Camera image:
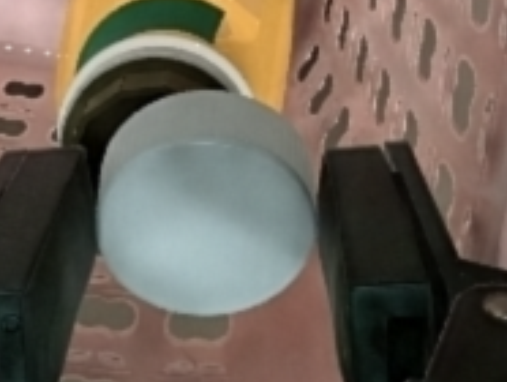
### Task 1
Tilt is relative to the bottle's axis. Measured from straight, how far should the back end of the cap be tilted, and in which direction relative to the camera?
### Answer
13°, toward the camera

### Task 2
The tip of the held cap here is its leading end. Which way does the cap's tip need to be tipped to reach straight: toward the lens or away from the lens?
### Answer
Away from the lens, by 13°.

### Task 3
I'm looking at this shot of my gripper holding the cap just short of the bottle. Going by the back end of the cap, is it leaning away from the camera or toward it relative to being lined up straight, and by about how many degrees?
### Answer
Away from the camera, 13°

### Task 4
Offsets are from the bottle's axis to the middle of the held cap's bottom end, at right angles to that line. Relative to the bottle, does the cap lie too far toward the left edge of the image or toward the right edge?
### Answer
It lies too far toward the right edge.

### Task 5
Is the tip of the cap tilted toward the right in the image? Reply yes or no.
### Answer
no

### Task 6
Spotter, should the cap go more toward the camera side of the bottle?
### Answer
No

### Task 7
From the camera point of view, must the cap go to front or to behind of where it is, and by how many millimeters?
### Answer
To behind, 2.8 mm
